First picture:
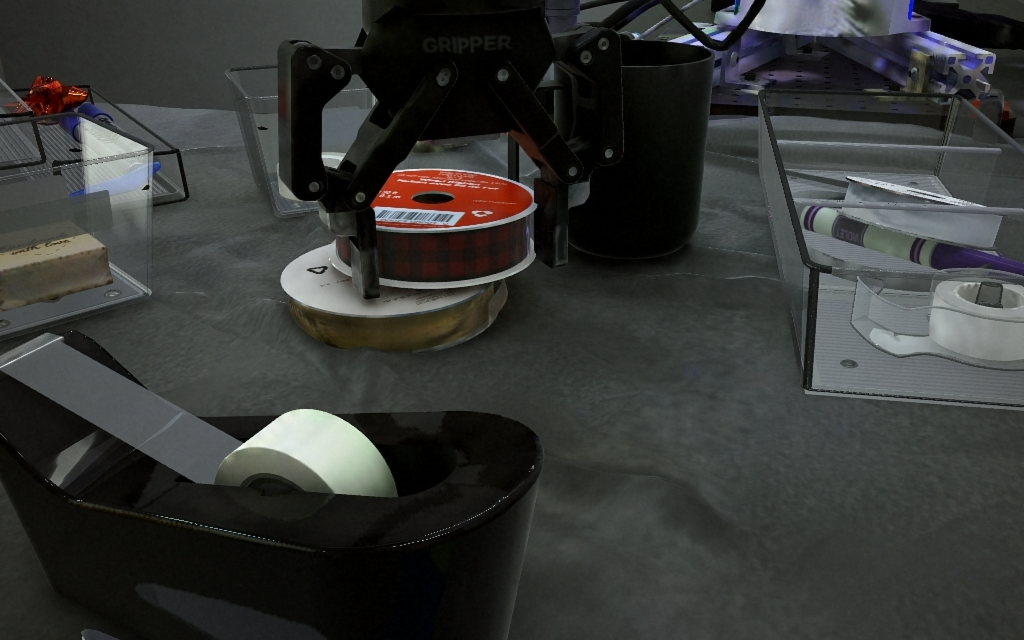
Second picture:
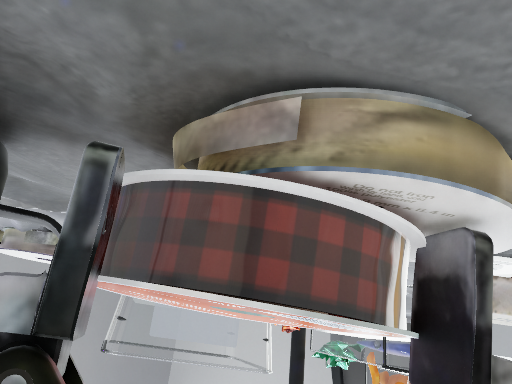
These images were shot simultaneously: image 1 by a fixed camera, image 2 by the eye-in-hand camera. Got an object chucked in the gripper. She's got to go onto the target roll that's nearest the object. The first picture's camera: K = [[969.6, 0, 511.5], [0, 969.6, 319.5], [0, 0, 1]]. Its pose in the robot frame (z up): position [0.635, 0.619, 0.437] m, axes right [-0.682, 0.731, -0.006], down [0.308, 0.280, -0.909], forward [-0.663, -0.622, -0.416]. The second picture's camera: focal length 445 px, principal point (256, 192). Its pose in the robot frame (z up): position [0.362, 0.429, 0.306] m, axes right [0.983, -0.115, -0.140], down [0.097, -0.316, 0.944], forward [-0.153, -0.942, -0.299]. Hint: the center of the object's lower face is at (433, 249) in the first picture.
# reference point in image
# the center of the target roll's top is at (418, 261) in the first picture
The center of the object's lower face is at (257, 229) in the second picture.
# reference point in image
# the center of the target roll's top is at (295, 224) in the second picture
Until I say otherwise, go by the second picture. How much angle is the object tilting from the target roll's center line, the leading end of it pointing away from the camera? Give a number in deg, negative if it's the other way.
0

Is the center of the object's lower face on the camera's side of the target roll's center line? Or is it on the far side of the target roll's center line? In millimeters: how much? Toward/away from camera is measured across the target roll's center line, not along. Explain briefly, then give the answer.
The second picture: leading end at (257, 229), target roll at (295, 224)
The first picture: leading end at (433, 249), target roll at (418, 261)
Let g be the gap along the axis, d the offset away from the second picture's camera, and s the offset to the right in the second picture
s ≈ -11.7 mm
In the second picture it looks 2.9 mm out along the axis: 0.97 g + 0.24 d + 0.01 s = 2.9
In the first picture it looks 7.4 mm across the axis (right is positive): -0.57 d - 0.82 s = 7.4
Solving: g = 2.2 mm, d = 3.8 mm
Answer: far side, 3.8 mm

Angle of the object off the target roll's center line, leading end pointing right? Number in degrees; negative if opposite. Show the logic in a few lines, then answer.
Leading end at (257, 229)
20 mm back along its center line: (246, 292)
If it were straight, that would be at (248, 292)
The difference has a component of 1.4 px left
At about 3.3 px/mm, that's 1.4 / 3.3 = 0.4 mm
Its back end leans asin(0.4 / 20) = 1° that way, so its leading end points right
Answer: 1
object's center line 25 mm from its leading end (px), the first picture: (432, 199)
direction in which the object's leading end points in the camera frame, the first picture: [-0.01, 0.91, 0.41]
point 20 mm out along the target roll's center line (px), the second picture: (288, 290)
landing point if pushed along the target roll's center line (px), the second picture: (258, 222)
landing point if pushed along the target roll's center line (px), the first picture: (433, 253)
